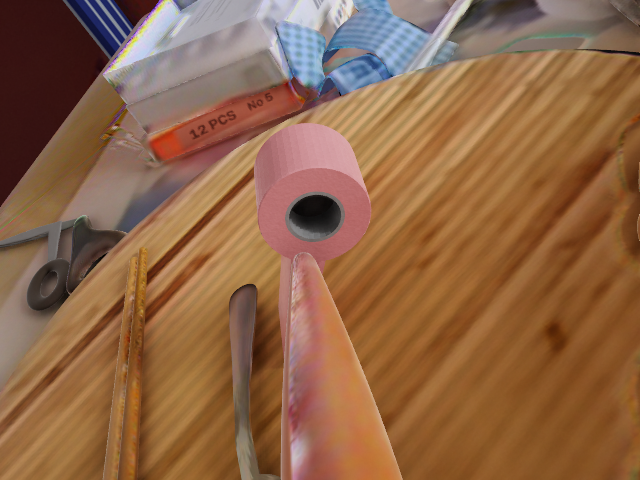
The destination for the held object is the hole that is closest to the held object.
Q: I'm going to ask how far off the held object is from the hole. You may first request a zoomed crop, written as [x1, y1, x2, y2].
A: [190, 150, 400, 360]
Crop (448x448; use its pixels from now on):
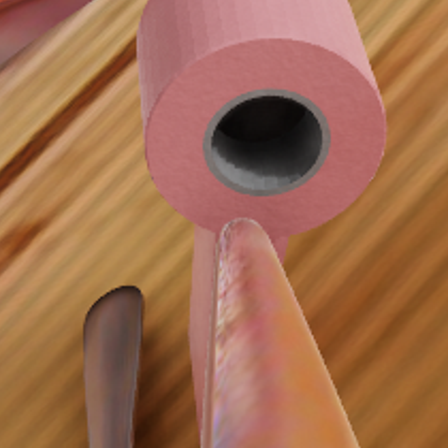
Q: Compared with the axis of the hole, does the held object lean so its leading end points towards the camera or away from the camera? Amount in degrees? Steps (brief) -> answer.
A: If it were straight, the held object would be seen about 37° from end-on
It's seen about 37° from end-on
Its back end leans 37 - 37 = 0°
So: 0 degrees
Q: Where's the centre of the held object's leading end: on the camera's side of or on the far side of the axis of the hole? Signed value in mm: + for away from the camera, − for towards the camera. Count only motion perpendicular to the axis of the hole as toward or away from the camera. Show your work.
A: Leading end at (240, 229), hole at (267, 143)
Gap along the axis ≈ 10.2 mm
Pushed straight in, it lands at (233, 185)
Its miss has a component of 35.4 px away from the camera
Scale that way ≈ 5.94 px/mm
Offset = 35.4 / 5.94 = 6.0 mm
So: +6.0
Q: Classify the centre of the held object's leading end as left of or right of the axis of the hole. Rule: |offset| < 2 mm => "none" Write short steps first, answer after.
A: Leading end at (240, 229), hole at (267, 143)
Gap along the axis ≈ 10.2 mm
Pushed straight in, it lands at (233, 185)
Its miss has a component of 40.8 px left
Scale that way ≈ 7.21 px/mm
Offset = 40.8 / 7.21 = 5.7 mm
So: left
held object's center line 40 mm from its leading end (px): (274, 440)
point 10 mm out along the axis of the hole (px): (275, 185)
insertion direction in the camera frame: [-0.12, -0.57, 0.81]
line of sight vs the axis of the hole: 34 degrees
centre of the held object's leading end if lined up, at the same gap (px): (275, 185)
